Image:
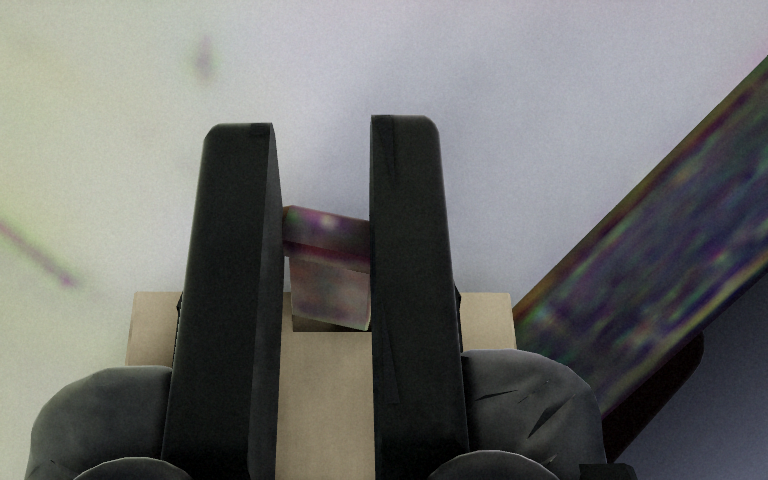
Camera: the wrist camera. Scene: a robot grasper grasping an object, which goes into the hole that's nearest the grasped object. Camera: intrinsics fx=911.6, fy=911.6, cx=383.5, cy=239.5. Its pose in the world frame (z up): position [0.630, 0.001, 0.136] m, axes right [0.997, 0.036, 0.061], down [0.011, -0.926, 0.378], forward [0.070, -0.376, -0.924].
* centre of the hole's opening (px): [336, 320]
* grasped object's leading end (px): [330, 317]
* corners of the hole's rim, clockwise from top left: [291, 308], [379, 308], [380, 332], [291, 332]
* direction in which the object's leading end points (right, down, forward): [-0.05, 0.58, 0.81]
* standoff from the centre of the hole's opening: 1.0 mm
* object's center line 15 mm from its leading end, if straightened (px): [332, 255]
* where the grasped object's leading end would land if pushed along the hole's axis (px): [330, 321]
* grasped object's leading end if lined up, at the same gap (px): [336, 316]
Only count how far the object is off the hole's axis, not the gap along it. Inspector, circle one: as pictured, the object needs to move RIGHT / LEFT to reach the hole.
Right
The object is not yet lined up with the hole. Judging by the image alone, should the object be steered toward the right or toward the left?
Toward the right
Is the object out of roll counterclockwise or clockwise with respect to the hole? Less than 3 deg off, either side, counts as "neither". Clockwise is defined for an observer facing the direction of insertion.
clockwise
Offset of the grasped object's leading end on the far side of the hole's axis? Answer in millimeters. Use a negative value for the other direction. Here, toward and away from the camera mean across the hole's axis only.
-0.2
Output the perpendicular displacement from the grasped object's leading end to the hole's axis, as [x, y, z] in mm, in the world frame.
[0.7, 0.1, -0.1]
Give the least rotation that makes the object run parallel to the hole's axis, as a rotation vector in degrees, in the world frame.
[2, 0, -1]
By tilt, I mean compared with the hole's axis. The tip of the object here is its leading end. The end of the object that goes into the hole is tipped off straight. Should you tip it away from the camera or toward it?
away
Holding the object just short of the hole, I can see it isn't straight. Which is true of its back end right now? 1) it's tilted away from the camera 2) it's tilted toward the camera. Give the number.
1
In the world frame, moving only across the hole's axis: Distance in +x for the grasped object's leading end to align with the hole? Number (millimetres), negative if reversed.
+0.7
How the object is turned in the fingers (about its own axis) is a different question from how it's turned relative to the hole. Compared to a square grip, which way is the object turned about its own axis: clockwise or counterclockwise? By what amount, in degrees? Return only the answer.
14.1 deg clockwise
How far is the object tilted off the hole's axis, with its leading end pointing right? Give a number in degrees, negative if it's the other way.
+0.8
